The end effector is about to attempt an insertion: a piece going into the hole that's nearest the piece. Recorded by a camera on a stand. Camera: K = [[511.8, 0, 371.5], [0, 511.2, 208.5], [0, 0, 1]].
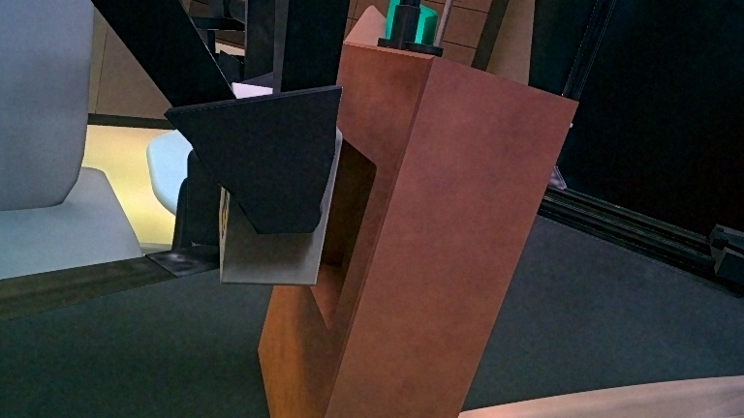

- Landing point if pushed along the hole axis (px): (331, 187)
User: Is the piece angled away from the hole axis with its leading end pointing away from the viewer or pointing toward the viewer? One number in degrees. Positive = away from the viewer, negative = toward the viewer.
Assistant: -3
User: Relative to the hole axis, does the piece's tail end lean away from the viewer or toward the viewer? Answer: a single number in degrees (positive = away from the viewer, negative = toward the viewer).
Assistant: 3
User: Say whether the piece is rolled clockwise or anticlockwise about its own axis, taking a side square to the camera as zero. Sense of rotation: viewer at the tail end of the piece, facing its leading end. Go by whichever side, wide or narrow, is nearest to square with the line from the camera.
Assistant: Clockwise
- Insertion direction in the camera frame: [0.91, 0.17, 0.38]
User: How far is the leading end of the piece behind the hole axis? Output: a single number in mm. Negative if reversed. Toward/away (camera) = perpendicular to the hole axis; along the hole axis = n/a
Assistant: 4.8
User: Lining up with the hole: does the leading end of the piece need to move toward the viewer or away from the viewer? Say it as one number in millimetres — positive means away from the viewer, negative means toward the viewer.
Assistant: -4.8
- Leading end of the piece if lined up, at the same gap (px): (315, 218)
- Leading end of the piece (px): (315, 184)
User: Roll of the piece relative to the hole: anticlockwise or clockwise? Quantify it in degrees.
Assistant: Clockwise, 6°
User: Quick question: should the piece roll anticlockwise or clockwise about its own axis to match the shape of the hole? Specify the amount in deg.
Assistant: Anticlockwise, 6°
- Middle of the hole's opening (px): (331, 221)
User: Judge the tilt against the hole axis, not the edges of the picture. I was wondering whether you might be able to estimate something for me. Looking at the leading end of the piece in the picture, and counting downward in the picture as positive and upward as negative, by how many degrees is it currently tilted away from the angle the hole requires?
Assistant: -6°
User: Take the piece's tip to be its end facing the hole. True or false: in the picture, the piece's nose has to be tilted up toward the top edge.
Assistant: False
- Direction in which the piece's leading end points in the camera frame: [0.94, 0.07, 0.32]
